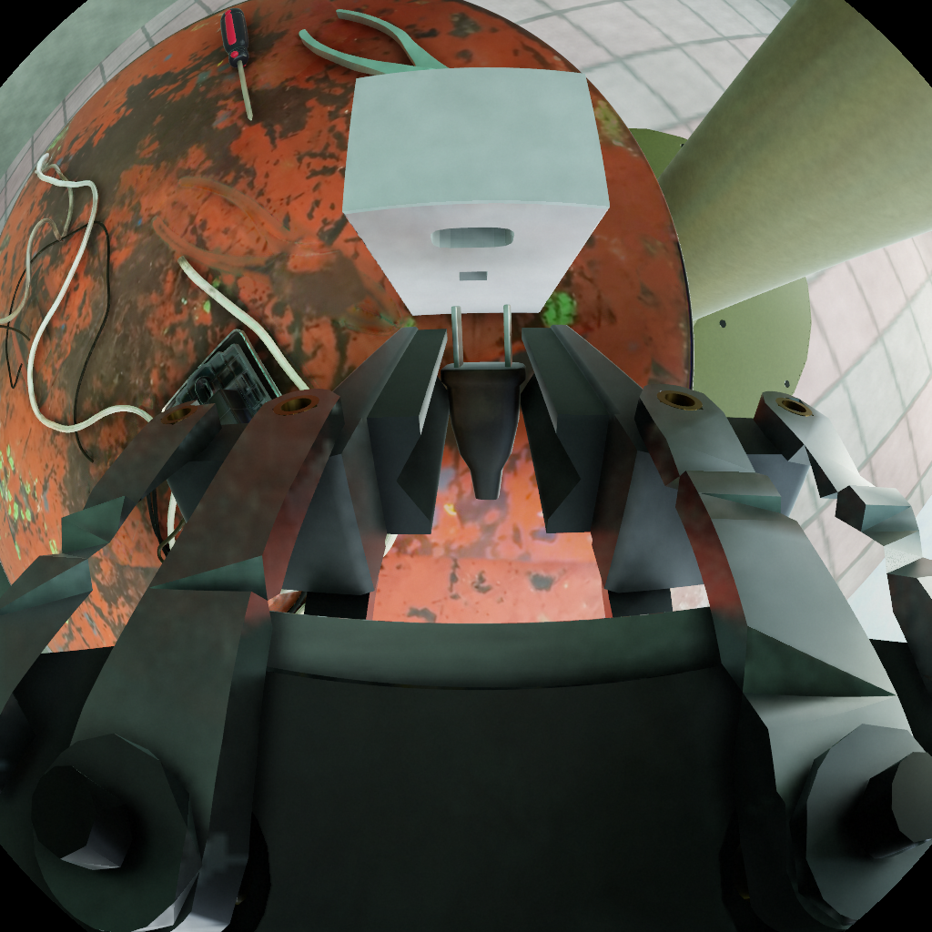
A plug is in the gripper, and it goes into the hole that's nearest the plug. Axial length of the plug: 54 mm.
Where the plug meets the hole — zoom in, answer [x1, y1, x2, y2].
[260, 150, 700, 590]
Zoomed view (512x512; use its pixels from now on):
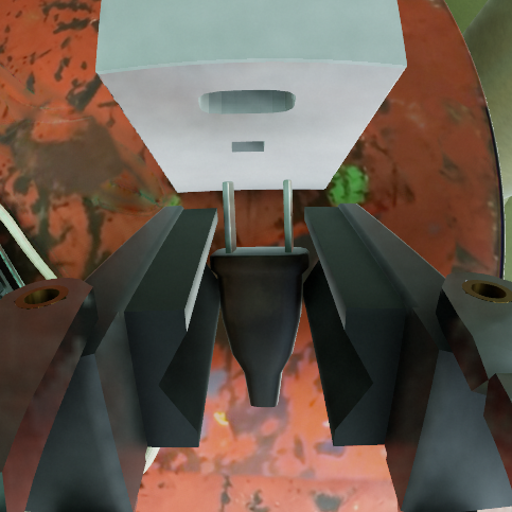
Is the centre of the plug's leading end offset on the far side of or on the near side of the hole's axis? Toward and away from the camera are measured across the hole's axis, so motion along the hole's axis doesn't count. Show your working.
Leading end at [257, 180], hole at [247, 102]
Gap along the axis ≈ 21.0 mm
Pushed straight in, it lands at [254, 94]
Its miss has a component of 7.4 px to the near side
Scale that way ≈ 1.7 px/mm
Offset = 7.4 / 1.7 = 4.4 mm
=> near side
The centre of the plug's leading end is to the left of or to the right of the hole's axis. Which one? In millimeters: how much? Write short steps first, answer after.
Leading end at [257, 180], hole at [247, 102]
Gap along the axis ≈ 21.0 mm
Pushed straight in, it lands at [254, 94]
Its miss has a component of 7.7 px right
Scale that way ≈ 4.32 px/mm
Offset = 7.7 / 4.32 = 1.8 mm
=> 1.8 mm right
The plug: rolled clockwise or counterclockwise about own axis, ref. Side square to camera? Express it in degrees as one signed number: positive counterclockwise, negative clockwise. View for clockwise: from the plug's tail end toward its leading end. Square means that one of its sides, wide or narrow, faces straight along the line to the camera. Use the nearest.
+8
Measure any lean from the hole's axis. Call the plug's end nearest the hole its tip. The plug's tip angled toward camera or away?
toward
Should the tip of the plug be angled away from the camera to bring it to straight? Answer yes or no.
yes
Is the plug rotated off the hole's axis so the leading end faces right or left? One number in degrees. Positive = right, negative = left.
-1
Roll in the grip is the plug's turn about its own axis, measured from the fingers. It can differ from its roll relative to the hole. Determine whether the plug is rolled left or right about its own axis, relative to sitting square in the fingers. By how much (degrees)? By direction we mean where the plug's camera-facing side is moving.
8° left
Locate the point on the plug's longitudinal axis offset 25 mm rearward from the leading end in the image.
[261, 289]
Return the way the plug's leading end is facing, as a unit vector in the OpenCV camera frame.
[-0.04, -0.92, -0.38]
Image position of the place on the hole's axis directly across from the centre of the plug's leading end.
[249, 185]
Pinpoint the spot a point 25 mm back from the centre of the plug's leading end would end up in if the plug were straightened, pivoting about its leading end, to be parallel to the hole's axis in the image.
[260, 292]
